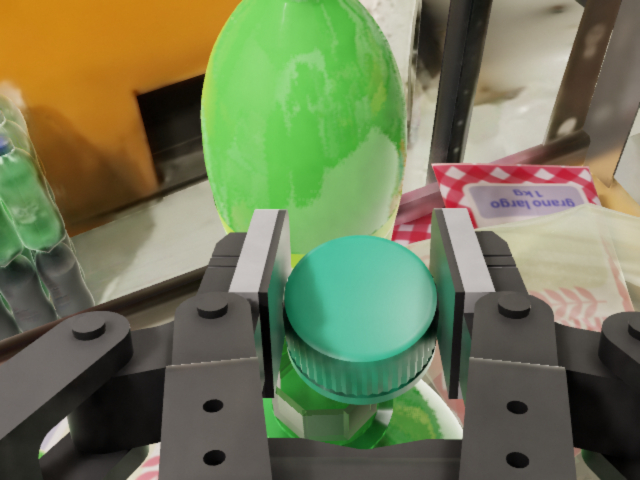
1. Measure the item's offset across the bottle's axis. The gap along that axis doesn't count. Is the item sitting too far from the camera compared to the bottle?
No
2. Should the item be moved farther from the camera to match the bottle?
Yes
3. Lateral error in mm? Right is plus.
8.3 mm
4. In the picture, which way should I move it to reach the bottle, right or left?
left
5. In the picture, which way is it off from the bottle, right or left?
right
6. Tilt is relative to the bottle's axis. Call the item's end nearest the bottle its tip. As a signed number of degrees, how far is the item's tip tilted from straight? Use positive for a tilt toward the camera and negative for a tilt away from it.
-3°
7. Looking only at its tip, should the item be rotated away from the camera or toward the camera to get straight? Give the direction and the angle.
Toward the camera, 3°
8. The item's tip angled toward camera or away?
away
